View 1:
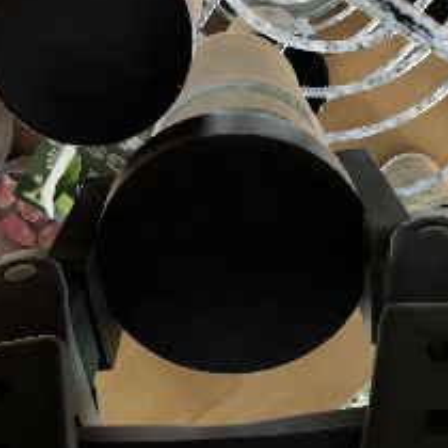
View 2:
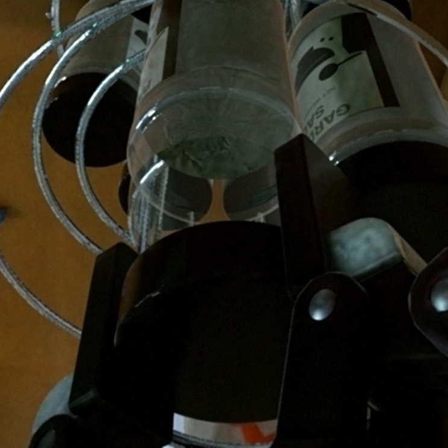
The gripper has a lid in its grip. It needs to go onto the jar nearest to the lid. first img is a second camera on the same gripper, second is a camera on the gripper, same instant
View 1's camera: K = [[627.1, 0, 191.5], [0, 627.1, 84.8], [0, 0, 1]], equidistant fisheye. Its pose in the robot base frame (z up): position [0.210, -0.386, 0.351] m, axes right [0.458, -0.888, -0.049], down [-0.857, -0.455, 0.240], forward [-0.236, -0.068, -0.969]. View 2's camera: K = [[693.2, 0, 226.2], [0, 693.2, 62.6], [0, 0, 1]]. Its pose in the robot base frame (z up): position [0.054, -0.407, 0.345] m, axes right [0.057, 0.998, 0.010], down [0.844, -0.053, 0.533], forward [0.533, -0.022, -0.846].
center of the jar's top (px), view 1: (238, 172)
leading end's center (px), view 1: (232, 233)
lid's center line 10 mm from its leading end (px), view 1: (233, 261)
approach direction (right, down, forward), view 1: [0.05, -0.24, 0.97]
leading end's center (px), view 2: (235, 300)
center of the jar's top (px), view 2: (217, 164)
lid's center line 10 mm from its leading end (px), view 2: (235, 345)
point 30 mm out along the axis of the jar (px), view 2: (216, 260)
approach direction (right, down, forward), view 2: [-0.01, -0.53, 0.85]
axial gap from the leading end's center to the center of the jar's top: 0.038 m
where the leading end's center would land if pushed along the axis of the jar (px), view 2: (232, 171)
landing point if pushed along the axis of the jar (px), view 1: (230, 156)
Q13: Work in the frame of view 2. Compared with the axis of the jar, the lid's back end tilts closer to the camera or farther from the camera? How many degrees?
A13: 0 deg
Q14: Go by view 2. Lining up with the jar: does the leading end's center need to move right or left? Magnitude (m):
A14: 0.004 m left
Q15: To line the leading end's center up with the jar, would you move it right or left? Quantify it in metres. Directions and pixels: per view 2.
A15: 0.004 m left
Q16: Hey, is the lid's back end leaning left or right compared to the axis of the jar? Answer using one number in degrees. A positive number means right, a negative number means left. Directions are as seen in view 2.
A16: -1
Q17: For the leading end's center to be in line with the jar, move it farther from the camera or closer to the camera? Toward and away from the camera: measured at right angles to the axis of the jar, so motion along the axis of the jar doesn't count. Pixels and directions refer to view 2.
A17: closer
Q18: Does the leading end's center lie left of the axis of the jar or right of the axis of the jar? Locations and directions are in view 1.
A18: left
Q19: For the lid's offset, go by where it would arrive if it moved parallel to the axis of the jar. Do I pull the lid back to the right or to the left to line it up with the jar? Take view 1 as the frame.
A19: right
